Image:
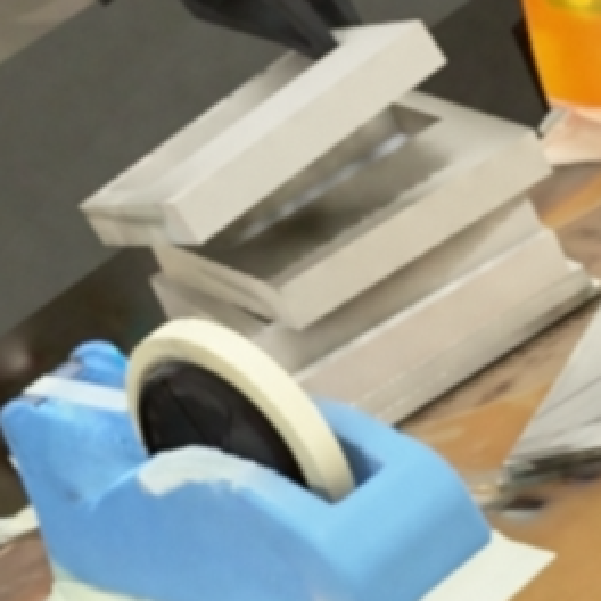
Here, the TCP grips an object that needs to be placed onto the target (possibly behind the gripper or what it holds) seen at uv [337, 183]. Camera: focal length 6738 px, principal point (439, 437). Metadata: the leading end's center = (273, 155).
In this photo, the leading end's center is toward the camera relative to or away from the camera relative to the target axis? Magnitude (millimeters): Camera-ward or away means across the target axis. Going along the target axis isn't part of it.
Can't tell exactly from this view: probably between 11 mm toward and 1 mm away. I'd look again from closer, or from another side.
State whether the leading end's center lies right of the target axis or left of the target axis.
left
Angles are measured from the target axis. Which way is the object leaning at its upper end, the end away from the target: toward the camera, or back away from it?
Back away from it
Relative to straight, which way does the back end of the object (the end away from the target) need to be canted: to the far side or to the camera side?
Camera side
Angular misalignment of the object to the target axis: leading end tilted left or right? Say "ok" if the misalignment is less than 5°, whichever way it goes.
right
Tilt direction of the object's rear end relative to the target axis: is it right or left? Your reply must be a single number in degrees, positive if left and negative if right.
9
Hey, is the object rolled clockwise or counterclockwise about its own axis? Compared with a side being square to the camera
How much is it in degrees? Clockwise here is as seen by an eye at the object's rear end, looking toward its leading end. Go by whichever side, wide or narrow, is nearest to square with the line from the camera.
counterclockwise, 16°
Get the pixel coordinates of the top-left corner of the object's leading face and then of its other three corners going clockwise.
(105, 245), (342, 71), (446, 61), (200, 243)
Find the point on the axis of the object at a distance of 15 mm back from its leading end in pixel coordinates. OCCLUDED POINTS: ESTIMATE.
(251, 122)
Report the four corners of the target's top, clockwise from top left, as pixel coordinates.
(145, 235), (393, 83), (535, 129), (278, 288)
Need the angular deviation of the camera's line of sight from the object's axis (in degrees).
80°
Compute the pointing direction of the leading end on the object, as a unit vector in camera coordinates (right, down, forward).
[0.54, 0.81, 0.21]
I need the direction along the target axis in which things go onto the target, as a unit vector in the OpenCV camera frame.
[0.39, 0.84, 0.38]
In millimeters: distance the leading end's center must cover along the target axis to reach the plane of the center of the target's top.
23 mm
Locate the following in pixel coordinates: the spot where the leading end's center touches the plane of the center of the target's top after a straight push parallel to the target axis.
(297, 206)
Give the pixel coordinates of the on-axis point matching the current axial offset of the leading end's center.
(313, 131)
